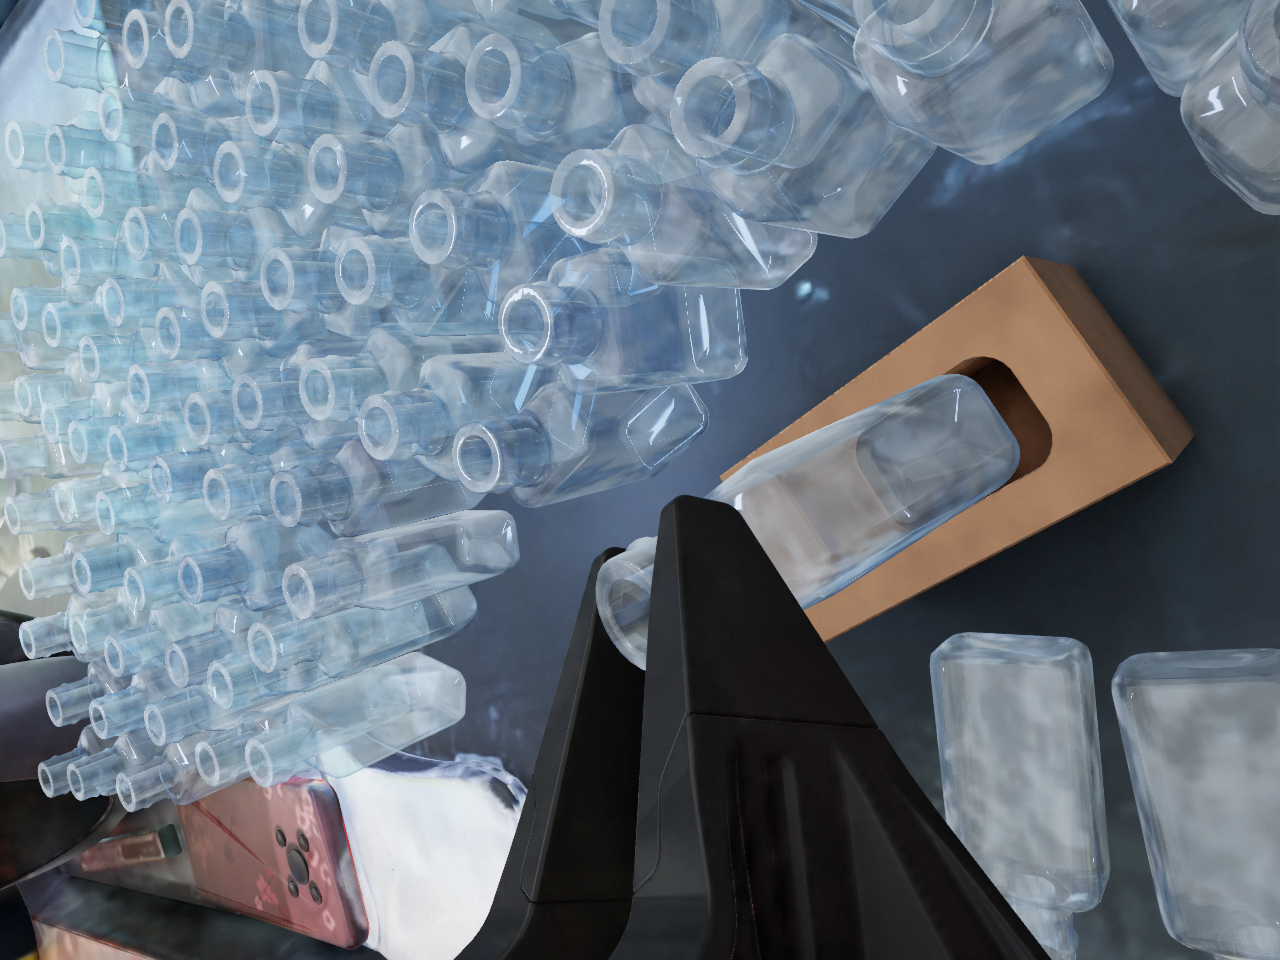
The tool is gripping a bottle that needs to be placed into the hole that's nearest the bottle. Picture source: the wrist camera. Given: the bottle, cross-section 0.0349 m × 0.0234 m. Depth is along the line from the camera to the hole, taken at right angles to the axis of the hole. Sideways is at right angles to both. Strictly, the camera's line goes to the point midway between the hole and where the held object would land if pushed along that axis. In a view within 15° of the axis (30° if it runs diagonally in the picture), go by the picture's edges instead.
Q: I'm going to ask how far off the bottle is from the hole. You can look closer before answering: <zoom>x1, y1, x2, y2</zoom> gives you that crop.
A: <zoom>560, 160, 1240, 840</zoom>
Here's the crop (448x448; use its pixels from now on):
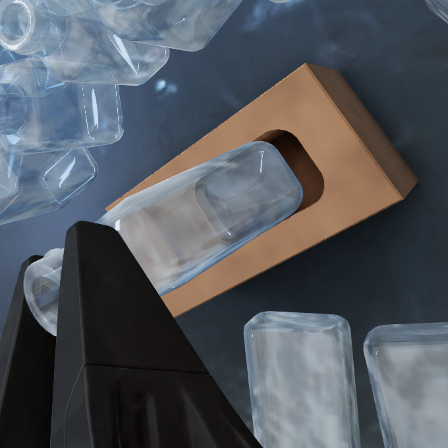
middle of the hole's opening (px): [255, 188]
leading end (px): [246, 192]
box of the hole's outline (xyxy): [195, 129, 324, 244]
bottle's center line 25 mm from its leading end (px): [199, 218]
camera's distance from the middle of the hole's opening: 19.0 cm
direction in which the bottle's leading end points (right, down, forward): [0.73, -0.31, 0.61]
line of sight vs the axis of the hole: 18°
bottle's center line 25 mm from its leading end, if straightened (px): [216, 203]
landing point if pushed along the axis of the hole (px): [254, 189]
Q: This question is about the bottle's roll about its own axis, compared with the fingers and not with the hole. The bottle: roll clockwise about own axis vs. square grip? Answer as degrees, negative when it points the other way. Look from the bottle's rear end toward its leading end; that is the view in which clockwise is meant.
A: -1
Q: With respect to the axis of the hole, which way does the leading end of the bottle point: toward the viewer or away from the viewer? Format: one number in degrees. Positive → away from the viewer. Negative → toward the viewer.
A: -15
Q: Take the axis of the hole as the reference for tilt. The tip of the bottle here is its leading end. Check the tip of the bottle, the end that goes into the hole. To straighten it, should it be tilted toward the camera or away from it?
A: Away from it
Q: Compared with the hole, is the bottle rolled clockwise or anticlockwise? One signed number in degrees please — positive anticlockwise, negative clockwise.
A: -1
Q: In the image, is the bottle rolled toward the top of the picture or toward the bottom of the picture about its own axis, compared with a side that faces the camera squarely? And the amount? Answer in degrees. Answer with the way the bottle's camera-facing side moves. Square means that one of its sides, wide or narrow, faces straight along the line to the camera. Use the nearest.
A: 2° up
